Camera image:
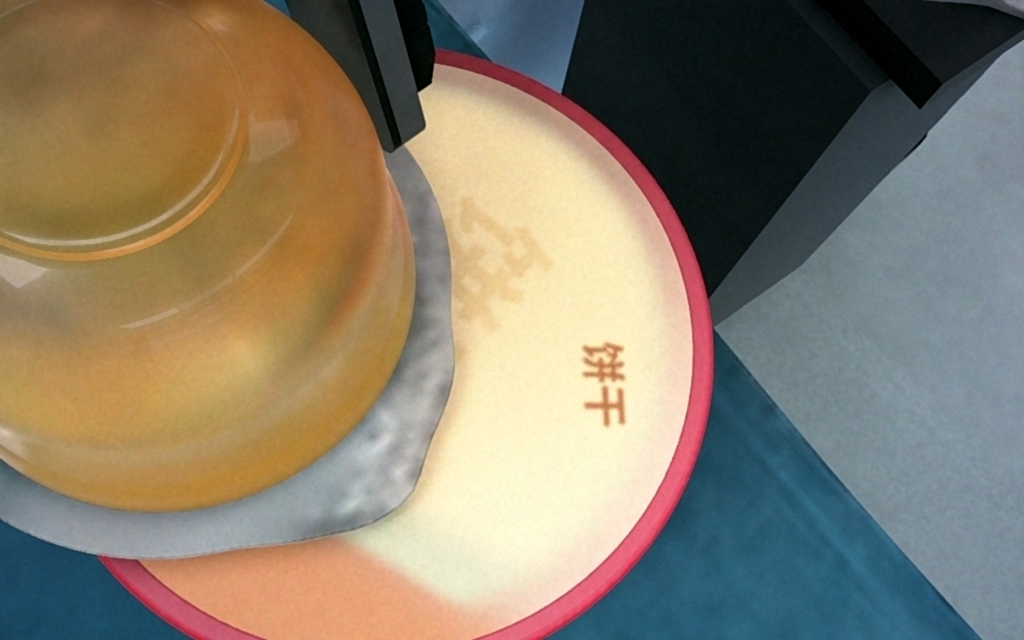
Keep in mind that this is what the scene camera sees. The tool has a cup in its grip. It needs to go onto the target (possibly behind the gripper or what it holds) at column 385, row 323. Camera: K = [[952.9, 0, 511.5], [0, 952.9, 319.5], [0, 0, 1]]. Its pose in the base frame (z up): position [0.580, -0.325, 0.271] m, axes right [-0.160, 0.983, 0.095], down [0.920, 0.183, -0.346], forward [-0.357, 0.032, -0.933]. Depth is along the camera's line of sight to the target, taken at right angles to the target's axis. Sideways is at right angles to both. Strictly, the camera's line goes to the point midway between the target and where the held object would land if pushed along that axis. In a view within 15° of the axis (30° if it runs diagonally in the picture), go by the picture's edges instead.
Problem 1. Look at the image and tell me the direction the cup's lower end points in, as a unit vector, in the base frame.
[-0.03, -0.03, -1.00]
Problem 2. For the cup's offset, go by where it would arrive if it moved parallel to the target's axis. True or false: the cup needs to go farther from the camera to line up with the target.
False
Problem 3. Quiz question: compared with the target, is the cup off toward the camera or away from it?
Away from it
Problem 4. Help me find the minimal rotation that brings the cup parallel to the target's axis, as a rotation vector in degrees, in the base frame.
[2, -2, 0]
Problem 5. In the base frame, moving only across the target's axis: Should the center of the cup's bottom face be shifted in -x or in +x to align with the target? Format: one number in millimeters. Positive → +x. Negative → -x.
-3.6
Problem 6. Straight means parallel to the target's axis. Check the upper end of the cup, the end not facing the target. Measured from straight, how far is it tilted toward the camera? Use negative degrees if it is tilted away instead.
2°
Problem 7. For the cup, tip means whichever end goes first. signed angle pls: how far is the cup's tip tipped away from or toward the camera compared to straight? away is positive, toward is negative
+2°
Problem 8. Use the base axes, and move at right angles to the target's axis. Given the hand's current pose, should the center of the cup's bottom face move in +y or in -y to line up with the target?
+y
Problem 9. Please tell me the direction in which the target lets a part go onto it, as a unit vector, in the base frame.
[0.00, 0.00, -1.00]
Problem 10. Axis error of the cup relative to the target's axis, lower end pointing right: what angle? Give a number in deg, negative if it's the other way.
-1
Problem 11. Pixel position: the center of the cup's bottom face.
(202, 298)
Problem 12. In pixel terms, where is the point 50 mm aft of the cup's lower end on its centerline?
(124, 158)
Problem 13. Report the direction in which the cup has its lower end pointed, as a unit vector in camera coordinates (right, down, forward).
[-0.12, 0.31, 0.94]
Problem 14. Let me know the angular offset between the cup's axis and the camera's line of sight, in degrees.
22°
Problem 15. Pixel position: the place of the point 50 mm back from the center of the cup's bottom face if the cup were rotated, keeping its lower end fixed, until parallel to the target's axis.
(115, 145)
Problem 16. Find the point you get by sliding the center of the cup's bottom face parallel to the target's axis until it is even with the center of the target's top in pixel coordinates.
(208, 310)
